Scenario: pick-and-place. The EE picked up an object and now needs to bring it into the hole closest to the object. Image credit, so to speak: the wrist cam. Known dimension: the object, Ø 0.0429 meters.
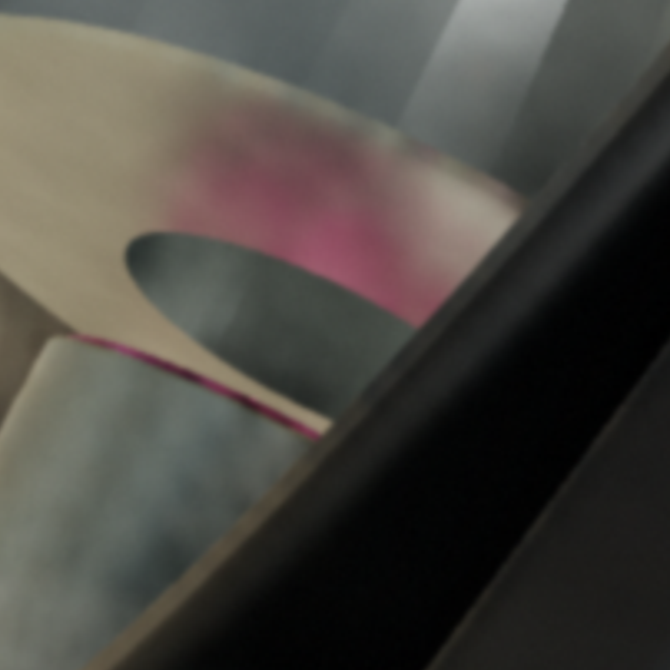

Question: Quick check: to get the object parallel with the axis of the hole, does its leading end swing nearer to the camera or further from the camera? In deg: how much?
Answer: further, 5°
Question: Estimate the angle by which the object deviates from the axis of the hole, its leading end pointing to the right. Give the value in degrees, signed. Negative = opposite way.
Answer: -2
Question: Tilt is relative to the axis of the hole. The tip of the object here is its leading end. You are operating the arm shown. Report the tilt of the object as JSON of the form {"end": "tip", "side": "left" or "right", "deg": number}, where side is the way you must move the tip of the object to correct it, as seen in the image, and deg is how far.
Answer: {"end": "tip", "side": "right", "deg": 2}
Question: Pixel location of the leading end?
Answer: (246, 429)
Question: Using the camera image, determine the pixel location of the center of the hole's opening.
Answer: (314, 353)
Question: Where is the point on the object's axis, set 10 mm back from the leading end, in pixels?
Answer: (201, 527)
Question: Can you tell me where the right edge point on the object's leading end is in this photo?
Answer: (445, 526)
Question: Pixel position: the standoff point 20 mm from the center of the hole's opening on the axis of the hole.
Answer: (224, 541)
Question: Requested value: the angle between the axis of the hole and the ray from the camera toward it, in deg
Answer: 74°
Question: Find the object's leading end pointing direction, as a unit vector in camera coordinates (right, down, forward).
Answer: [0.42, -0.82, 0.38]
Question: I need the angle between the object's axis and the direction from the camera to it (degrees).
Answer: 83°
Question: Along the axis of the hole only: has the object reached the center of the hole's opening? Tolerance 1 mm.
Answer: no
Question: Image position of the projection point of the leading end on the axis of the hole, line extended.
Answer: (273, 439)
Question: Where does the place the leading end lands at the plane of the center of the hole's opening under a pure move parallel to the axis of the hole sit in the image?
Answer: (287, 345)
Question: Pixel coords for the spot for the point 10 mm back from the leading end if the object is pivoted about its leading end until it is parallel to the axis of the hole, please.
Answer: (199, 524)
